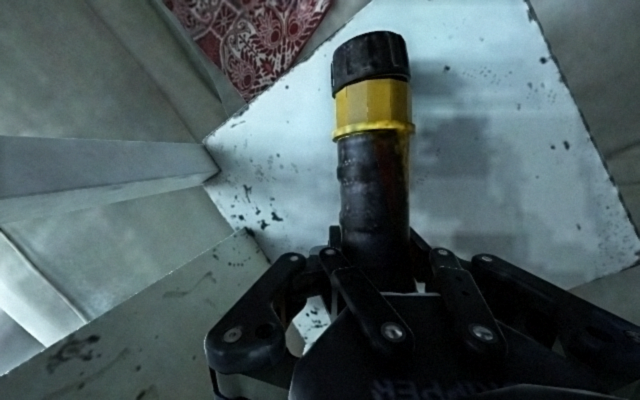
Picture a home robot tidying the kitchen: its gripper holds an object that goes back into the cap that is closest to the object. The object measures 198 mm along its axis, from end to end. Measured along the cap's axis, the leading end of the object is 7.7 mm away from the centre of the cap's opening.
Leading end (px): [371, 95]
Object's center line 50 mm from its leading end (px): [373, 177]
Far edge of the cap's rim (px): [371, 99]
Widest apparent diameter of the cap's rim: 73 px
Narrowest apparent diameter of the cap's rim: 21 px
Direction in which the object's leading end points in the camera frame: [-0.04, -1.00, -0.07]
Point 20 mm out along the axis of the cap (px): [373, 120]
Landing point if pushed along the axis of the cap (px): [370, 82]
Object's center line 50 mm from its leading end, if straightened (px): [380, 176]
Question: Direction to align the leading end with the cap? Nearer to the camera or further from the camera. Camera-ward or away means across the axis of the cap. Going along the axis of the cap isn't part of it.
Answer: Further
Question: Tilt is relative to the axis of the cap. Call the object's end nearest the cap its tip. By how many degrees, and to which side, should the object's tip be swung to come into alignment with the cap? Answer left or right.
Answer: 5 degrees, left
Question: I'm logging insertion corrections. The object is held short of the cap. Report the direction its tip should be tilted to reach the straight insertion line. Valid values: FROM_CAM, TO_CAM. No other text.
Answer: TO_CAM
